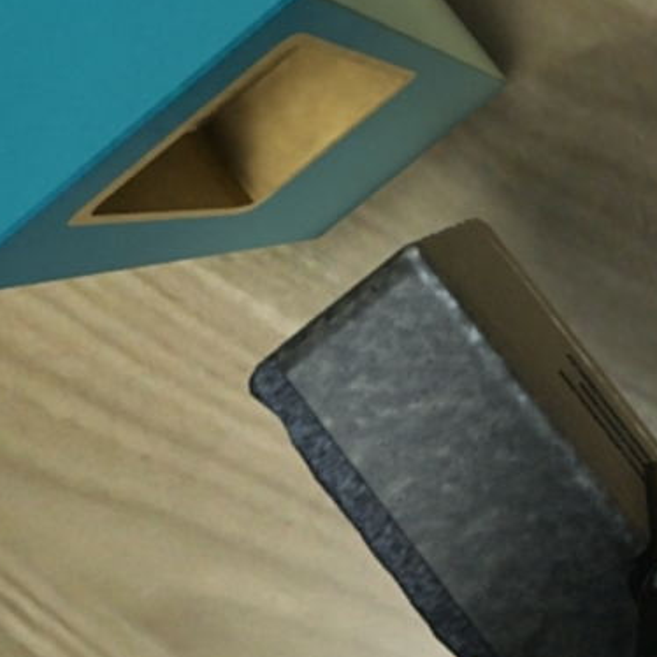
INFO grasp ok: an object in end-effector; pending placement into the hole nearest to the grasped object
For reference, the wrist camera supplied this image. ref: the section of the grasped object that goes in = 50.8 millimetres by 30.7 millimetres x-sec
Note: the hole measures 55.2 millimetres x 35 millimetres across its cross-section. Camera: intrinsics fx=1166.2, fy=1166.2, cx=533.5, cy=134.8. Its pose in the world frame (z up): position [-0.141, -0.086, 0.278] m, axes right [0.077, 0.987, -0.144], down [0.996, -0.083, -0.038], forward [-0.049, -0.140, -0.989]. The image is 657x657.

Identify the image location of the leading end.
(373,283)
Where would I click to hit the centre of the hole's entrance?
(268,138)
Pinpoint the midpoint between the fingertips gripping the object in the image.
(613,575)
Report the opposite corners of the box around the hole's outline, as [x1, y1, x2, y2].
[81, 42, 406, 218]
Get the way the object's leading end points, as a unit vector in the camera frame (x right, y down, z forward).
[-0.62, -0.78, 0.08]
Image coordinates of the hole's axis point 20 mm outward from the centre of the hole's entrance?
(348,246)
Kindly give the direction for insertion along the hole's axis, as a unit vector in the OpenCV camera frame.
[-0.61, -0.78, 0.12]
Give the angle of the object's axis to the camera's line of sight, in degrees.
86°
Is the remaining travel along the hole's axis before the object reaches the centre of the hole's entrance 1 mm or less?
No
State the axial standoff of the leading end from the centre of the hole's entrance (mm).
26 mm
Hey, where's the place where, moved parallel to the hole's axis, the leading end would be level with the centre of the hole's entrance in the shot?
(272,148)
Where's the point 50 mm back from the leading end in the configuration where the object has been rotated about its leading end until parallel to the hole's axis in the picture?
(579,557)
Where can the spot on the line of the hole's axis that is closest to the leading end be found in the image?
(373,278)
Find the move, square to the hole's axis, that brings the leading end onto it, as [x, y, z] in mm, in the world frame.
[-1.1, 1.7, 6.0]
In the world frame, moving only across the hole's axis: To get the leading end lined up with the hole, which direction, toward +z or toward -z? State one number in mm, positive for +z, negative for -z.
6
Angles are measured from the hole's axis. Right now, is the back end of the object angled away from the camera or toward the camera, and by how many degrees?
Away from the camera, 2 degrees
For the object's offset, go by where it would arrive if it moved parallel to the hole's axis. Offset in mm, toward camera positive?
-6 mm
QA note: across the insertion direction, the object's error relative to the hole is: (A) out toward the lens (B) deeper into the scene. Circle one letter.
B
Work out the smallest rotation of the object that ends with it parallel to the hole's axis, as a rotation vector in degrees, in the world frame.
[1, -2, 0]
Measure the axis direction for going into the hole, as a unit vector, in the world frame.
[-0.83, -0.56, 0.00]
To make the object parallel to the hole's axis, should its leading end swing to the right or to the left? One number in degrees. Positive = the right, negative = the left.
1
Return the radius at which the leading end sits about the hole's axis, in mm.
6 mm
